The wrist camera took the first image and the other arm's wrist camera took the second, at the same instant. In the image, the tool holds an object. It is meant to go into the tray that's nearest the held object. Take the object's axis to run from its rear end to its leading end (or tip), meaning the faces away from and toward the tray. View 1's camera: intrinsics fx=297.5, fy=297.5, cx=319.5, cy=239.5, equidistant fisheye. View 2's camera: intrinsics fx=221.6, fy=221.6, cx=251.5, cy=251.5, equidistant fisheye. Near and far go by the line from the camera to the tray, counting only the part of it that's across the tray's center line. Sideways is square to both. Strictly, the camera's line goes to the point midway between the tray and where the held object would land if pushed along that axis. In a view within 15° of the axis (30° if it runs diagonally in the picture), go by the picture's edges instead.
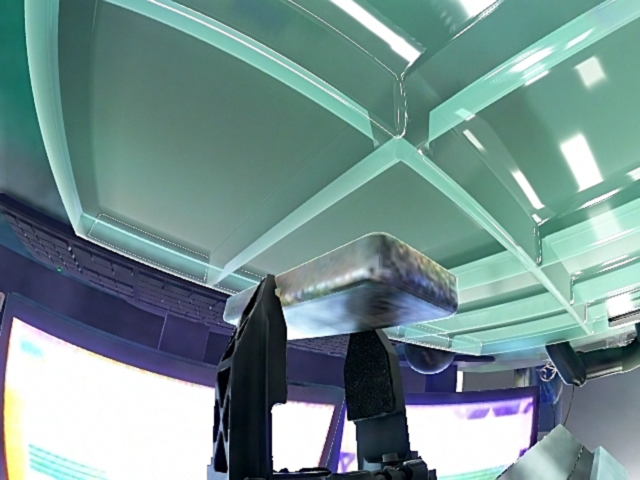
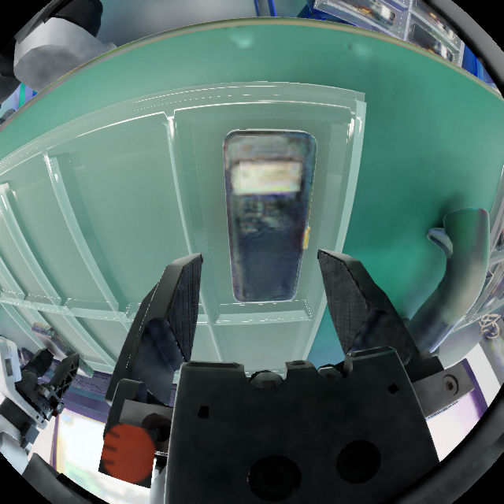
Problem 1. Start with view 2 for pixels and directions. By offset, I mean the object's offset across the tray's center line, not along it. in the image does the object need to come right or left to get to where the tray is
right

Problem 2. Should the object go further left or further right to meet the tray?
right

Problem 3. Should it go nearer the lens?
Yes
